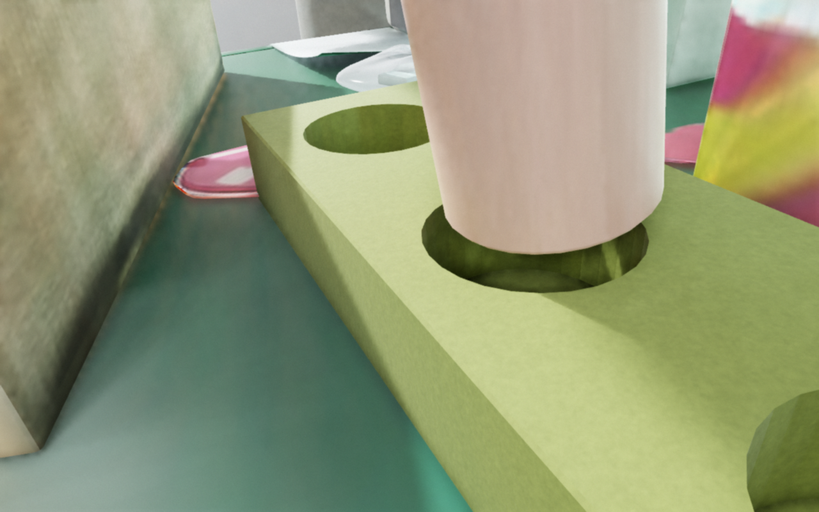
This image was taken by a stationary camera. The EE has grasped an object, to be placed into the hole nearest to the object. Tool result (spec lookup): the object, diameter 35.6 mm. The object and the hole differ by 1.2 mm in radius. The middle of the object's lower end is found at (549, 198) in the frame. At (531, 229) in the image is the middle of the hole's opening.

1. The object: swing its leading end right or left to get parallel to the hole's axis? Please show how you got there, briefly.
Leading end at (549, 198)
20 mm back along its center line: (538, 83)
If it were straight, that would be at (556, 79)
The difference has a component of 18.3 px left
At about 6.74 px/mm, that's 18.3 / 6.74 = 2.7 mm
Its upper end leans asin(2.7 / 20) = 8° that way, so its leading end points right
Answer: left
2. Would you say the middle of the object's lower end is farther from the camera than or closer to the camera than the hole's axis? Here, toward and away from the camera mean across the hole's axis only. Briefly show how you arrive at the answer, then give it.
Leading end at (549, 198), hole at (531, 229)
Gap along the axis ≈ 5.3 mm
Pushed straight in, it lands at (547, 225)
Its miss has a component of 4.9 px farther from the camera
Scale that way ≈ 2.77 px/mm
Offset = 4.9 / 2.77 = 1.8 mm
Answer: farther
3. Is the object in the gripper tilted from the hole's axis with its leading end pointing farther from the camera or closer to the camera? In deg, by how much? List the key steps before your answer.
Leading end at (549, 198)
20 mm back along its center line: (538, 83)
If it were straight, that would be at (556, 79)
The difference has a component of 2.2 px closer to the camera
At about 1.82 px/mm, that's 2.2 / 1.82 = 1.2 mm
Its upper end leans asin(1.2 / 20) = 3° that way, so its leading end points farther from the camera
Answer: 3 deg farther
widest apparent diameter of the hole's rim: 226 px
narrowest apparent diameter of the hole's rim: 108 px
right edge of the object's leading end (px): (662, 188)
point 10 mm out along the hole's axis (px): (533, 176)
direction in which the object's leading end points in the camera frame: [0.21, 0.82, 0.53]
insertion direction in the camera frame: [0.06, 0.85, 0.52]
